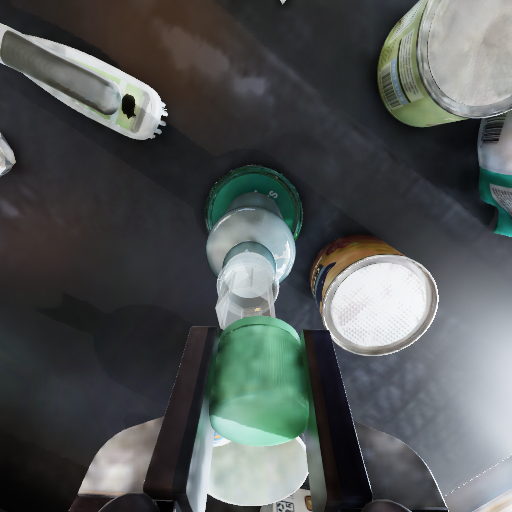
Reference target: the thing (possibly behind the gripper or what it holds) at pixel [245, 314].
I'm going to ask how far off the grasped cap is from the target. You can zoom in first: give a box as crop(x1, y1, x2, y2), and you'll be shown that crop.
crop(130, 210, 380, 460)
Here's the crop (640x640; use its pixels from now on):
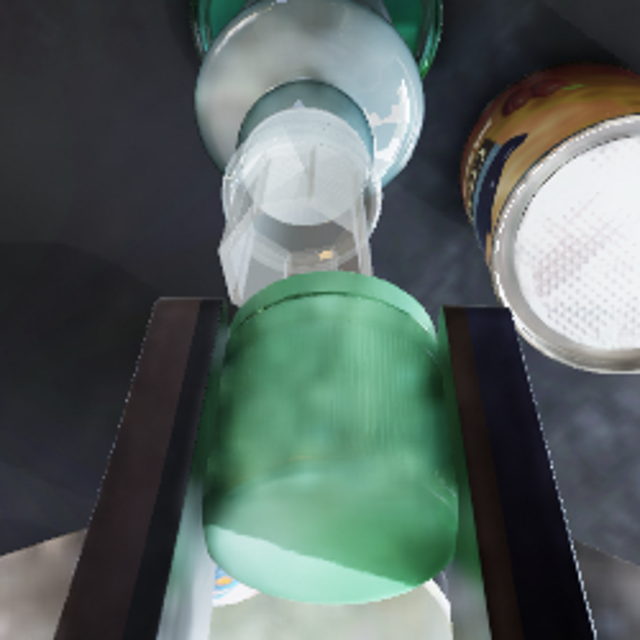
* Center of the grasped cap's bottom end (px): [331, 347]
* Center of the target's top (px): [296, 266]
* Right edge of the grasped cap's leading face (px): [436, 351]
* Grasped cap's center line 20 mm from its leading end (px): [330, 514]
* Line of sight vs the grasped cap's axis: 49°
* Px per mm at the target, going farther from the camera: 6.7
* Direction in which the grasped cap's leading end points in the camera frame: [0.01, -0.52, 0.86]
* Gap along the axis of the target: 10.9 mm
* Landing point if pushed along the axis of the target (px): [331, 295]
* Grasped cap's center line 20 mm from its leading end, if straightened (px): [332, 483]
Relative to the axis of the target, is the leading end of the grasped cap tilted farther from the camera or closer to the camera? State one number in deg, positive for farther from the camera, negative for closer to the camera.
-12
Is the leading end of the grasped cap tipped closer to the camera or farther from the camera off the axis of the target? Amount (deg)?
Closer, 12°
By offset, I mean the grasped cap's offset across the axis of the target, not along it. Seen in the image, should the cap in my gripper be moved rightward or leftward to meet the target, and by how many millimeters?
Leftward, 4.8 mm
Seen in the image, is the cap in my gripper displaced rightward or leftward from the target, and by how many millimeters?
Rightward, 4.8 mm
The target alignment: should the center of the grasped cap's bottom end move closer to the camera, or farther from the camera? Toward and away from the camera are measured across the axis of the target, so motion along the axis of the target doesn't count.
Closer
